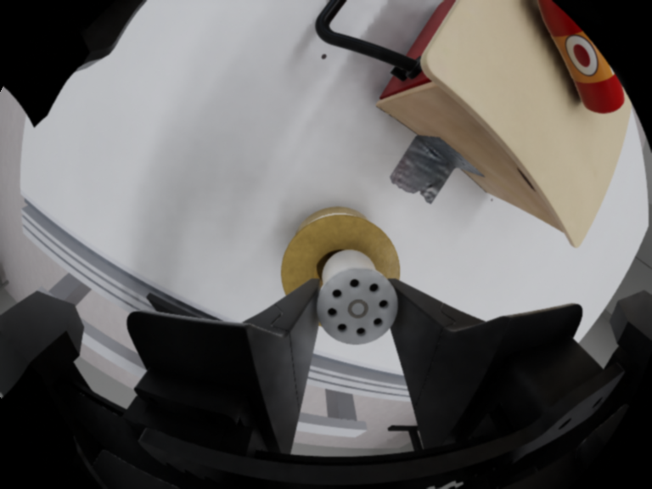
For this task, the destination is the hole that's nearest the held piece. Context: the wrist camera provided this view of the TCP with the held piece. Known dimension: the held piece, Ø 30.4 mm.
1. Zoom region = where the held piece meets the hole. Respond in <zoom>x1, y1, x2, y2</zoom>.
<zoom>270, 220, 390, 340</zoom>
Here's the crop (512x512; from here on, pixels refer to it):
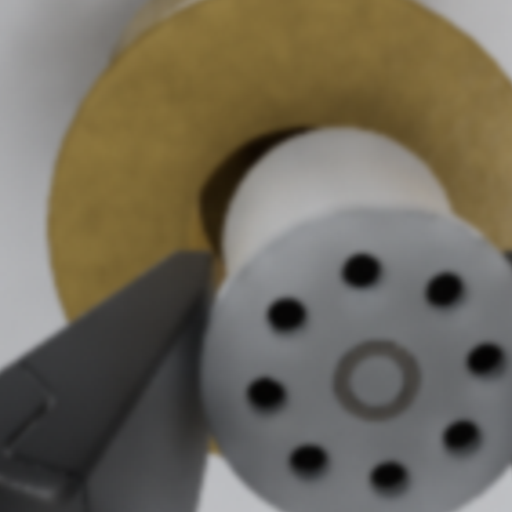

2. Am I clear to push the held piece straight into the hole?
No. Swing the held piece's rear end 3° to the far side, pivoting on its leading end. Move the held piece 5 mm left. Then guide it straight in.

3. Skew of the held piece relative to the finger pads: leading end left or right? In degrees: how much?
0°

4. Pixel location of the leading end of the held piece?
(338, 238)

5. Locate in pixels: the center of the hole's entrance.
(304, 239)

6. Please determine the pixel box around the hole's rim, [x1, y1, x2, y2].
[190, 127, 417, 345]

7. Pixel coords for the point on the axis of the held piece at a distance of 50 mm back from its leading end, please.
(371, 360)

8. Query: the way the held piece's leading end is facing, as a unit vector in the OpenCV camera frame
[0.03, -0.09, 1.00]

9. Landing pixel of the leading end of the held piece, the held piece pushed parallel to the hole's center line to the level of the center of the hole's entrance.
(337, 234)
